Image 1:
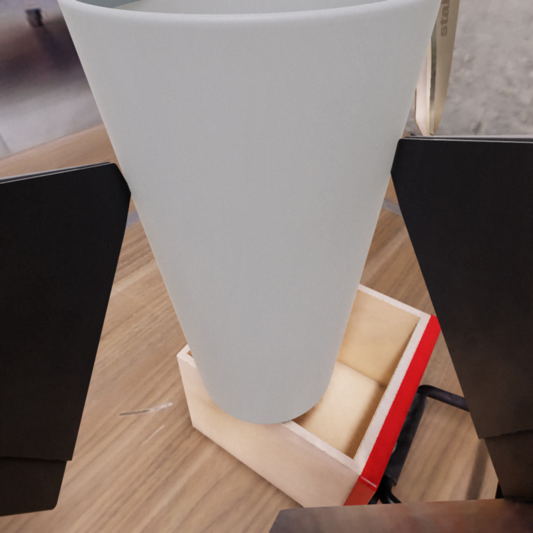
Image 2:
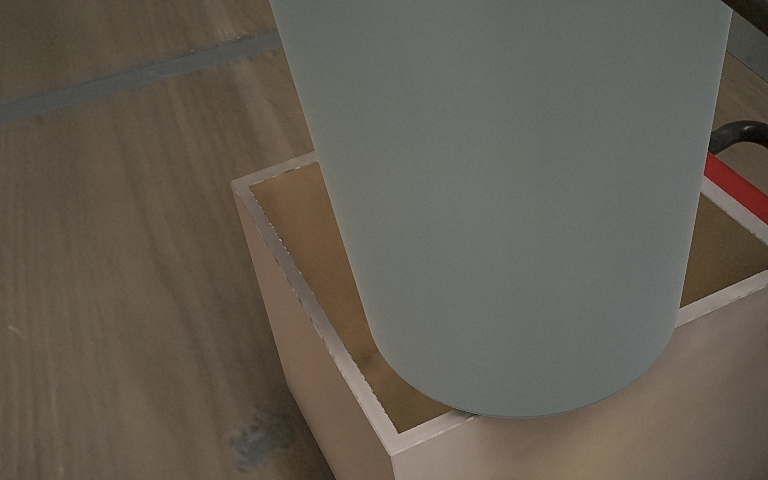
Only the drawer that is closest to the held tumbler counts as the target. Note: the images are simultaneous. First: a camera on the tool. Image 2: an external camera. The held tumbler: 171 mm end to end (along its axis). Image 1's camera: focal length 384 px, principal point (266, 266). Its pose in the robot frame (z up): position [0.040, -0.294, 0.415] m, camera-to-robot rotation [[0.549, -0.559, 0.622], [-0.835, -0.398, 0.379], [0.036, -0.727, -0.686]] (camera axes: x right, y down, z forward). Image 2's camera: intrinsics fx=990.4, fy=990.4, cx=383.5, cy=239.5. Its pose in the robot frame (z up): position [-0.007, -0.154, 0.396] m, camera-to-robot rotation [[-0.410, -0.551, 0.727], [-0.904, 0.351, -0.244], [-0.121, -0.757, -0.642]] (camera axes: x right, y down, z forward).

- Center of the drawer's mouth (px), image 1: (309, 334)
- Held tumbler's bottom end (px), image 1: (266, 360)
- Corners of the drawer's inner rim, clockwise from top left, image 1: (281, 254), (421, 317), (354, 461), (185, 353)
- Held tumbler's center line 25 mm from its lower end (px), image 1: (265, 333)
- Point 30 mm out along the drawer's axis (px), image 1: (316, 301)
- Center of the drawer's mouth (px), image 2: (491, 220)
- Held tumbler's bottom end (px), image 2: (519, 296)
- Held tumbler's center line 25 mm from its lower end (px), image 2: (514, 218)
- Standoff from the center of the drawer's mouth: 3.9 mm
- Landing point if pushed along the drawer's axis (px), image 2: (519, 307)
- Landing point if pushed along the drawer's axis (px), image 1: (266, 364)

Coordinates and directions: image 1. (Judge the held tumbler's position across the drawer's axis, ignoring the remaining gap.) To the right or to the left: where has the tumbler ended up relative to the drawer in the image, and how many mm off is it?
To the left, 22.7 mm

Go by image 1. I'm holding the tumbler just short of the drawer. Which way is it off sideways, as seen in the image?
Left.

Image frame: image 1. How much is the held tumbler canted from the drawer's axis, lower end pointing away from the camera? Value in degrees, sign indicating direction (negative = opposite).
1.3

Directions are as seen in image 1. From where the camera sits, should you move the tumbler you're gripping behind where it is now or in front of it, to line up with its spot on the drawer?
Behind

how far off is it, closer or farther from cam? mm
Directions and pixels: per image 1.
closer, 24.9 mm

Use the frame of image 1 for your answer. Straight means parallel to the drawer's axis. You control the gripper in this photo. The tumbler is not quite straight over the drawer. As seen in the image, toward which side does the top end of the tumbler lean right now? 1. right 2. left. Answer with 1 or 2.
2
